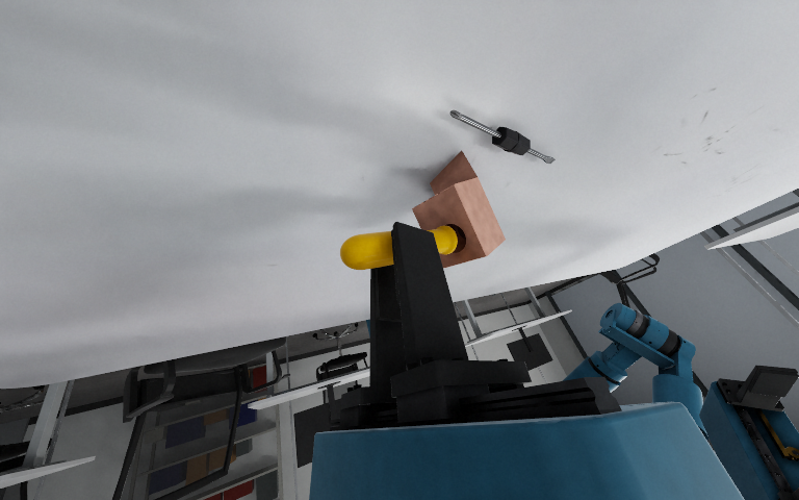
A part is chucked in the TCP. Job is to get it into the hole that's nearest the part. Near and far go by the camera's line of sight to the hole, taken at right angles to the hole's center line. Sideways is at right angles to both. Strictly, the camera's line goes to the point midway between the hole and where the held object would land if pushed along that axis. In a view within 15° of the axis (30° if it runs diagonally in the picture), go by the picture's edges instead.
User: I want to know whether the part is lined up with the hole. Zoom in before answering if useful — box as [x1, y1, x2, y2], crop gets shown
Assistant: [360, 190, 500, 330]
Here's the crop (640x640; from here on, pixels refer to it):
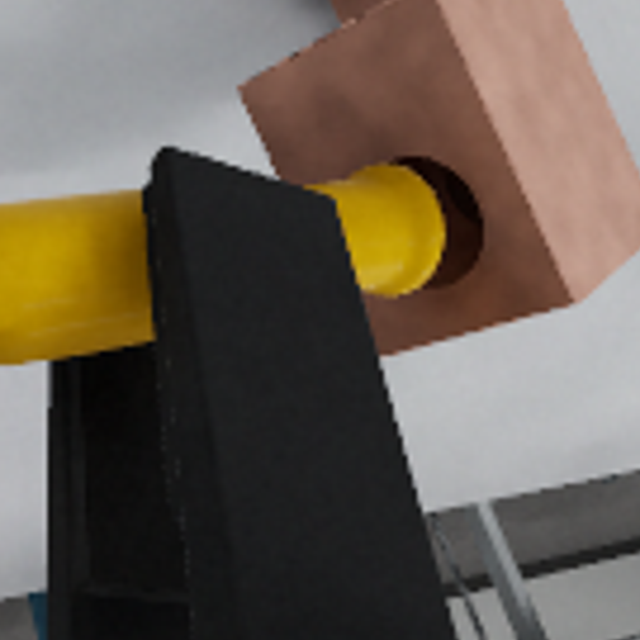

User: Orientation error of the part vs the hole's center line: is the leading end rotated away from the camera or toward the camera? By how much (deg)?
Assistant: toward, 2°

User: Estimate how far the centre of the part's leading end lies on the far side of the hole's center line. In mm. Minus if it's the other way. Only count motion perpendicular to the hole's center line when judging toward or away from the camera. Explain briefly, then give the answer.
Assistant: Leading end at (394, 228), hole at (419, 223)
Gap along the axis ≈ 3.3 mm
Pushed straight in, it lands at (405, 222)
Its miss has a component of 11.3 px away from the camera
Scale that way ≈ 5.7 px/mm
Offset = 11.3 / 5.7 = 2.0 mm
Answer: 2.0

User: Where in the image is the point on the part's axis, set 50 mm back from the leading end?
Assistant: (123, 267)

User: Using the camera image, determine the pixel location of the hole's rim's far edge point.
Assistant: (371, 252)

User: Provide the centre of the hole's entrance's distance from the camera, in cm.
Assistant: 16.7 cm

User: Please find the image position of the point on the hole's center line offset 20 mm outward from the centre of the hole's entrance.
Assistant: (347, 267)

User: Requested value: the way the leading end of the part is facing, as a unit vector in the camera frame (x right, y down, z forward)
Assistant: [0.76, -0.12, 0.64]

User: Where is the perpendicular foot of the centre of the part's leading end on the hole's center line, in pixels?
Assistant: (408, 230)
